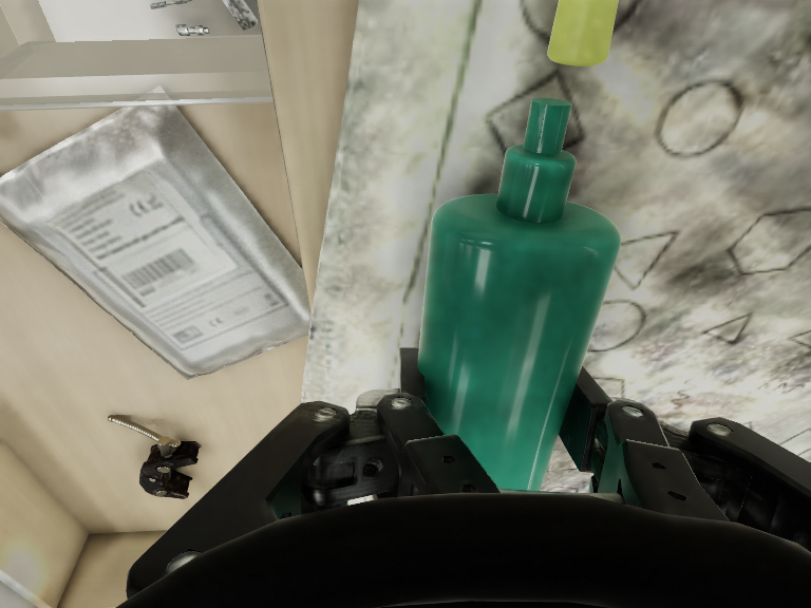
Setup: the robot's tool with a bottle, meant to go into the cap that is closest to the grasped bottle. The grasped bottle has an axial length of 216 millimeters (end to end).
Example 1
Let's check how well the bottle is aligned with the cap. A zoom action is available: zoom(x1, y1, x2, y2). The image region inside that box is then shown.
zoom(470, 0, 660, 190)
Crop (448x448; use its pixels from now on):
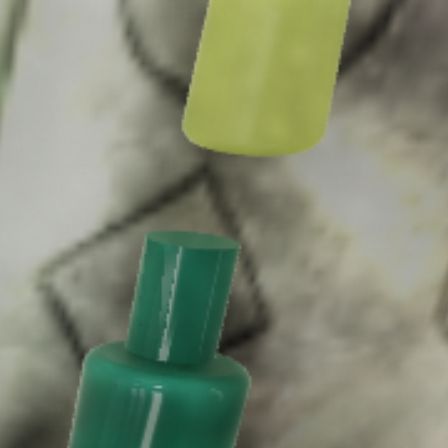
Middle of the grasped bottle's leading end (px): (192, 239)
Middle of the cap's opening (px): (250, 139)
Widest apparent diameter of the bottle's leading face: 95 px
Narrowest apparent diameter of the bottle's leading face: 16 px
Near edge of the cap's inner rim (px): (248, 154)
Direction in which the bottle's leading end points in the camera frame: [0.06, -0.84, -0.54]
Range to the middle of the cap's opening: 11.6 cm
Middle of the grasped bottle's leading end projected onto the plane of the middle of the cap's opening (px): (212, 136)
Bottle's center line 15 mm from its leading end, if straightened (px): (163, 393)
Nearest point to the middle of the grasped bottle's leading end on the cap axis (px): (228, 243)

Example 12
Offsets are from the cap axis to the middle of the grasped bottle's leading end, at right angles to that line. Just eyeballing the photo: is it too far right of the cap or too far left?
It's too far left.

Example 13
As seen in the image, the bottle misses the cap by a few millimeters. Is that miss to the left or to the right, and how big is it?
To the left, 3 mm

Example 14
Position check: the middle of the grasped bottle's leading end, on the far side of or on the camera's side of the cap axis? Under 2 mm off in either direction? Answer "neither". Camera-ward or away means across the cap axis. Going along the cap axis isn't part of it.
neither

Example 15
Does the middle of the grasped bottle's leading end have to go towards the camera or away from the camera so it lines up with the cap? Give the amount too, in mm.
0 mm

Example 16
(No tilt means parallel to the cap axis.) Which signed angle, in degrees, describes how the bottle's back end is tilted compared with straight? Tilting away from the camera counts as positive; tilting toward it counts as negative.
-9°
